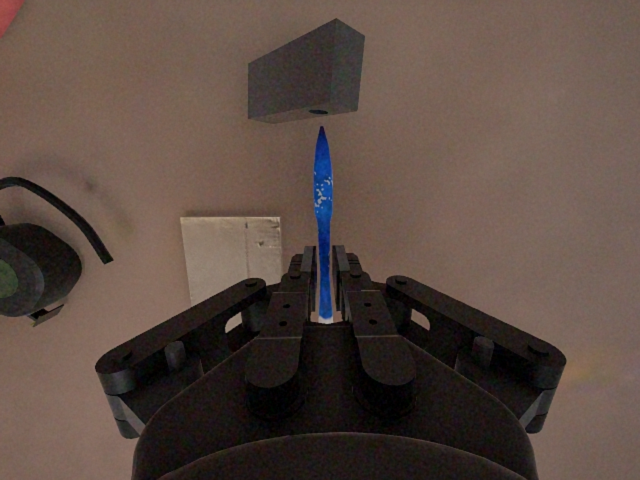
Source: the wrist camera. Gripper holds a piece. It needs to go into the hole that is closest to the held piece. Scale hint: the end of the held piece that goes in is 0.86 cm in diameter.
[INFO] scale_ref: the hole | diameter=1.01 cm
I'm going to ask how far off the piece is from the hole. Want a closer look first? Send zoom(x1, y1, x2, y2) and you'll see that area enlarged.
zoom(260, 90, 370, 200)
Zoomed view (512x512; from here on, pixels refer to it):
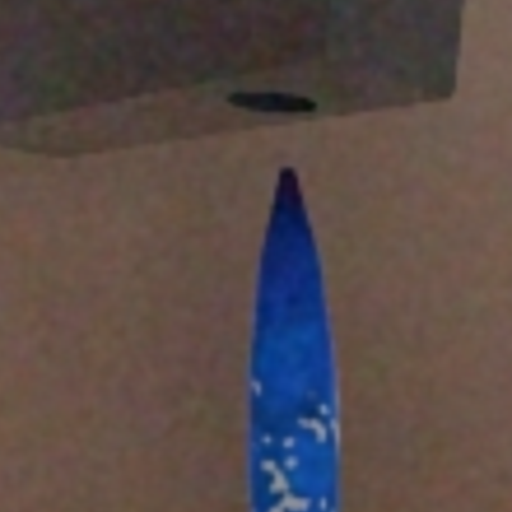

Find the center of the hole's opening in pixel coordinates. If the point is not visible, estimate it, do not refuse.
x=271, y=102

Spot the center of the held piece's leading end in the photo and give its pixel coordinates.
x=287, y=167

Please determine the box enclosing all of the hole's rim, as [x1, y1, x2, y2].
[225, 91, 316, 113]

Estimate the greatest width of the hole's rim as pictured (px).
92 px

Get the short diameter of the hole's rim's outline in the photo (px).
20 px

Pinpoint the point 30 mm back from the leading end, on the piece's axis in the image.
x=292, y=436

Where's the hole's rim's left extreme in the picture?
x=225, y=98

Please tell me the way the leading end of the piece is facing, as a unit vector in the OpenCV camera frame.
[-0.02, -0.97, -0.25]

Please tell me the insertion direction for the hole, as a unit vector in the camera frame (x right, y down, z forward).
[0.07, -0.97, -0.24]

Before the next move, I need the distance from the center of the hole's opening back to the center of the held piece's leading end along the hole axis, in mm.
6 mm

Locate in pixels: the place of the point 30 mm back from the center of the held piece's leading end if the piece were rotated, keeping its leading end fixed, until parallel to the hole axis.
x=268, y=435

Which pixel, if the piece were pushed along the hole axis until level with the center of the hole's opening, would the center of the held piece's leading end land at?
x=291, y=111

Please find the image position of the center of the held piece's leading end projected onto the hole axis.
x=267, y=160

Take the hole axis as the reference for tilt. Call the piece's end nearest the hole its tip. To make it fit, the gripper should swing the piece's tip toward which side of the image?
Right

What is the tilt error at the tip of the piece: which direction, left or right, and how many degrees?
Left, 5.5°

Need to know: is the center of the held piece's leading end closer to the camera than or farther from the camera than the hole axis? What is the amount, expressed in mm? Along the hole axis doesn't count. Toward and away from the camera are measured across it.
Can't tell exactly from this view: probably between 2 mm closer and 8 mm farther. A closer look or another angle would help.

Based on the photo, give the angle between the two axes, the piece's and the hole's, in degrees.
5.5°
